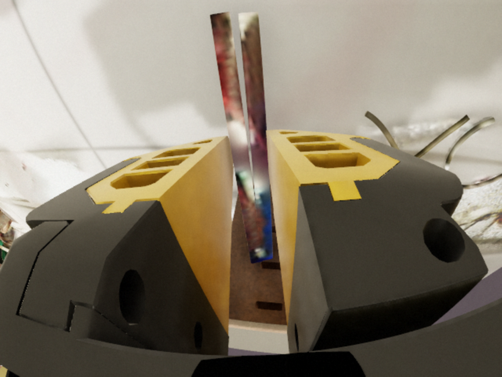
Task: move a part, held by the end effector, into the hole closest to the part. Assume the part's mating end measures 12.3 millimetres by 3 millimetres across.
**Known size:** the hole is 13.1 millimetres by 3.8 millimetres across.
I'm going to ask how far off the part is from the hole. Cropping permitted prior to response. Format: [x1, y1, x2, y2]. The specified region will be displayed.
[220, 180, 320, 280]
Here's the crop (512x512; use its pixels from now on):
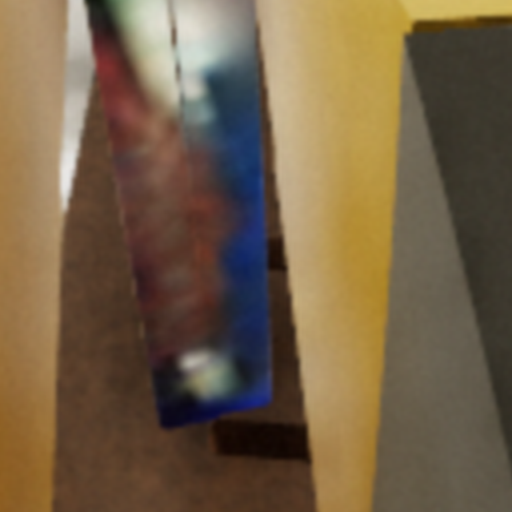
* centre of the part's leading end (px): (214, 408)
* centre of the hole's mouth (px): (276, 441)
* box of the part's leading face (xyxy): [157, 388, 271, 429]
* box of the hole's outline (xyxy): [207, 417, 344, 464]
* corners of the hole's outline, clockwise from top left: (212, 417), (344, 428), (341, 464), (207, 453)
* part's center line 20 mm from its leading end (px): (197, 255)
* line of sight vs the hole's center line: 20°
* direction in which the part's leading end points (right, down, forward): [0.10, 0.83, 0.55]
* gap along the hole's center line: 5 mm
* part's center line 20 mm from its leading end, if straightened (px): (200, 318)
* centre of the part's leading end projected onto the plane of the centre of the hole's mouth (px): (217, 426)
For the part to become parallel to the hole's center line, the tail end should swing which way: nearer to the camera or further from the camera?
nearer
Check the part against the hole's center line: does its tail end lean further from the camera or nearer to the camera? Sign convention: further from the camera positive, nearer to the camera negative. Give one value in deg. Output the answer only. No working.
19
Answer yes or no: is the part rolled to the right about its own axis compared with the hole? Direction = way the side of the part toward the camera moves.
yes
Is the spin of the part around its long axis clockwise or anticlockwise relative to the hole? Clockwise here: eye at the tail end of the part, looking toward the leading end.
anticlockwise
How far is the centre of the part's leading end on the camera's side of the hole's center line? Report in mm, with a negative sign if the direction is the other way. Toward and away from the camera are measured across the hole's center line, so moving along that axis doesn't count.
-2
